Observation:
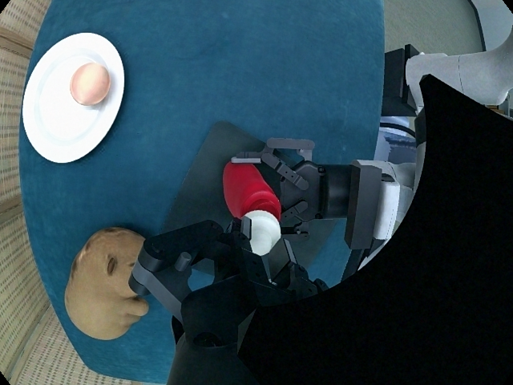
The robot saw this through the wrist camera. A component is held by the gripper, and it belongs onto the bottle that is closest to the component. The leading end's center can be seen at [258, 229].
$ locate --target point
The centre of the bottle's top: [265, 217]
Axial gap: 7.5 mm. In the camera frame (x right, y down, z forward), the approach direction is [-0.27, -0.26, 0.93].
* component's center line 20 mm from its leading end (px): [259, 240]
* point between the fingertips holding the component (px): [260, 240]
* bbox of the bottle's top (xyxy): [250, 202, 280, 232]
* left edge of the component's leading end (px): [237, 229]
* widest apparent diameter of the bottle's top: 32 px
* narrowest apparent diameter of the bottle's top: 28 px
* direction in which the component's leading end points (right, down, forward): [-0.01, -0.28, 0.96]
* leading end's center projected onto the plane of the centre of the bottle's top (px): [256, 226]
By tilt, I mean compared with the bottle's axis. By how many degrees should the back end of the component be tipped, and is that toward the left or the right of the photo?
15°, toward the right.
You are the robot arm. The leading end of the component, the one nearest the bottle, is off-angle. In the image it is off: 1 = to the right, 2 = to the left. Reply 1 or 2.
1
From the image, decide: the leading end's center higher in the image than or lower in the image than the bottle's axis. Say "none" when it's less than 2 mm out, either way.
lower
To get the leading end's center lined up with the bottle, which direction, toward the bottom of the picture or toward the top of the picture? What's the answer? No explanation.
up
